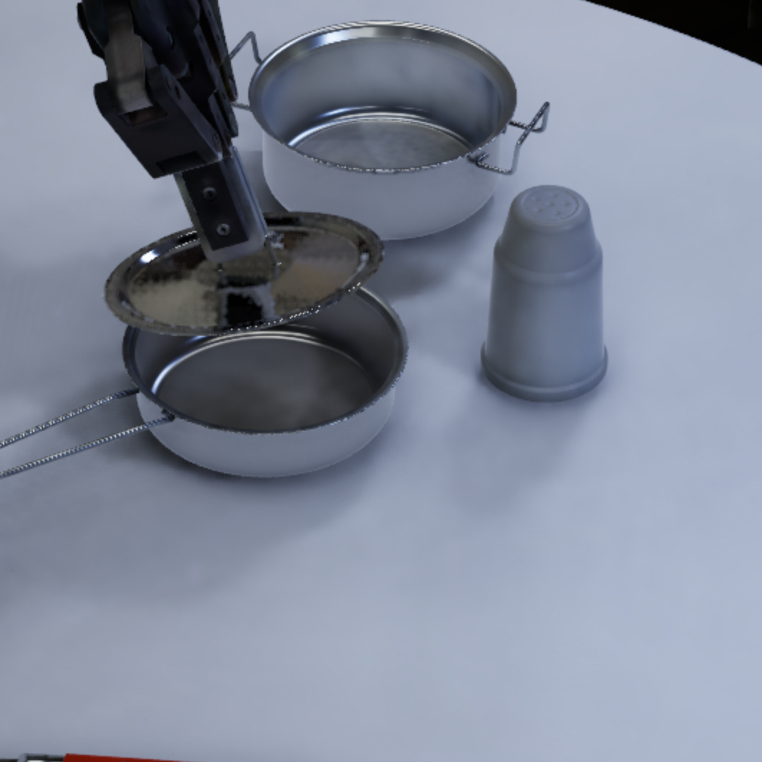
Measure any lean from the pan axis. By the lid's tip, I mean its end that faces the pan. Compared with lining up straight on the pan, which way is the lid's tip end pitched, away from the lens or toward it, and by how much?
Toward the lens, 13°
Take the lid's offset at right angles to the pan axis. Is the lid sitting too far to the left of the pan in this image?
Yes
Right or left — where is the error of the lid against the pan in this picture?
Left
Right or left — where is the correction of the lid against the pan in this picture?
Right
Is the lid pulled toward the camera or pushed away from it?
pushed
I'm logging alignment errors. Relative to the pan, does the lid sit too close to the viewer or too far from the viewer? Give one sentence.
It sits too far from the viewer.
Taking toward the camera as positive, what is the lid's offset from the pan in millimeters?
-13 mm
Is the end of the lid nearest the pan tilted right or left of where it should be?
right
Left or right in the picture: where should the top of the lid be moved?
Right
